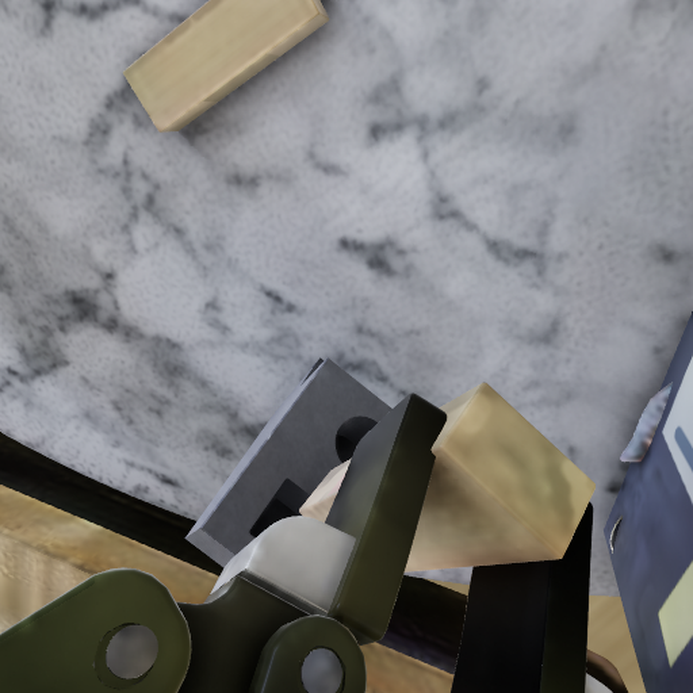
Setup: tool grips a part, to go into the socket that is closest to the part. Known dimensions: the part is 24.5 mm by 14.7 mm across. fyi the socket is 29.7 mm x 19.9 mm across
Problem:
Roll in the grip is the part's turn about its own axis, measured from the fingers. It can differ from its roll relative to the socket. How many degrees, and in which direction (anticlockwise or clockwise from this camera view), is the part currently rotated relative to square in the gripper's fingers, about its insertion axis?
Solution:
12°, clockwise
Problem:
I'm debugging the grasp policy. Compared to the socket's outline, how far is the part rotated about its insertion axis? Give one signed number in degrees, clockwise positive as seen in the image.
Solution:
5°
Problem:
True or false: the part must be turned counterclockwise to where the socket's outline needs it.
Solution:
True
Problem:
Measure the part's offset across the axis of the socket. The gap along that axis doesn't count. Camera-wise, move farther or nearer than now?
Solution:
Nearer
